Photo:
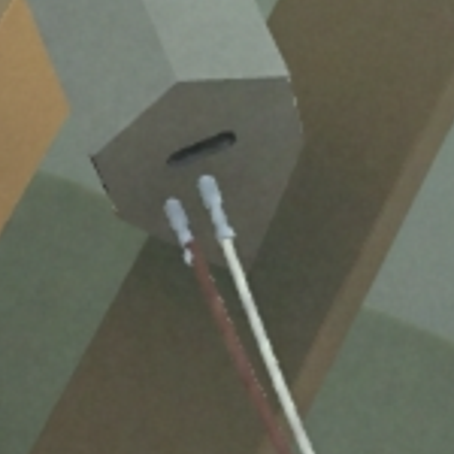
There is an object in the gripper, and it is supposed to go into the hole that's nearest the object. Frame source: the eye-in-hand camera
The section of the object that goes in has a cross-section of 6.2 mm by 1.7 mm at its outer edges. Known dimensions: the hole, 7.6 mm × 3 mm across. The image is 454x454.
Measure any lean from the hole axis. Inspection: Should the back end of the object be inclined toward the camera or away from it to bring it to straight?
The back end should be inclined 4° toward the camera.

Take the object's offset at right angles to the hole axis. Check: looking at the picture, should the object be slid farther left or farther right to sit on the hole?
Farther right

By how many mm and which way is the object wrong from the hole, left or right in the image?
3.0 mm left

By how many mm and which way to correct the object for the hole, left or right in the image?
3.0 mm right

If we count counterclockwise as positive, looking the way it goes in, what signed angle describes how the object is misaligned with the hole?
31°

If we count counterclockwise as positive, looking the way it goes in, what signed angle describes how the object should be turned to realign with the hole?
-31°

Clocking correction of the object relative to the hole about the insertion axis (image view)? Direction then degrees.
CW 31 deg
